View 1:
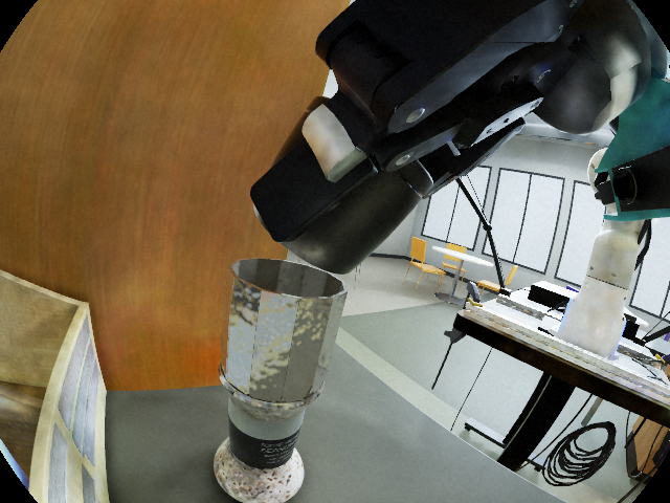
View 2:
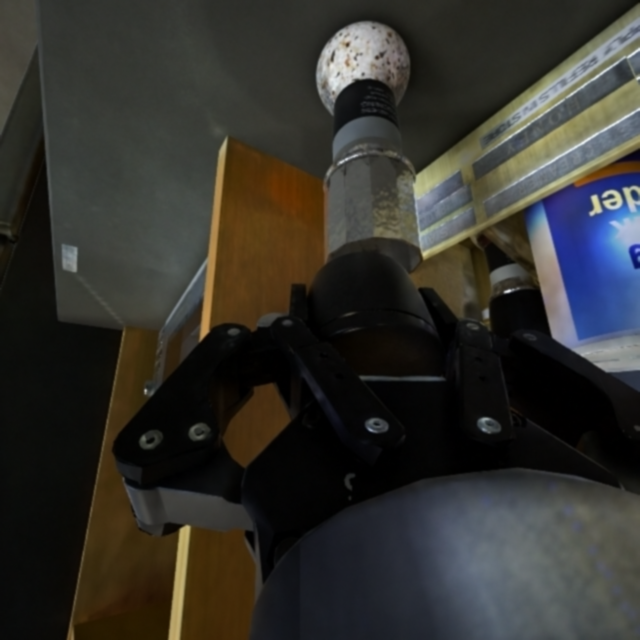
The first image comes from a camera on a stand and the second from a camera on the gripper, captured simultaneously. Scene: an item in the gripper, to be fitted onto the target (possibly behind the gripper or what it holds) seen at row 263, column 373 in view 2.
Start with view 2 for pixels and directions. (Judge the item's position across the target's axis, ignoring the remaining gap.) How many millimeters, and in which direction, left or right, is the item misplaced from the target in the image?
8.1 mm, left

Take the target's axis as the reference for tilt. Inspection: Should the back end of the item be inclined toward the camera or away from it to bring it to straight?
The back end should be inclined 25° away from the camera.

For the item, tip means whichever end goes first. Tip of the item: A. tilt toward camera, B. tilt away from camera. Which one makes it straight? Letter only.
A

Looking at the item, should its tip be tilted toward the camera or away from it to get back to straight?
toward

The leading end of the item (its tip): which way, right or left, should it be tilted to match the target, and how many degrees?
Right, 5°
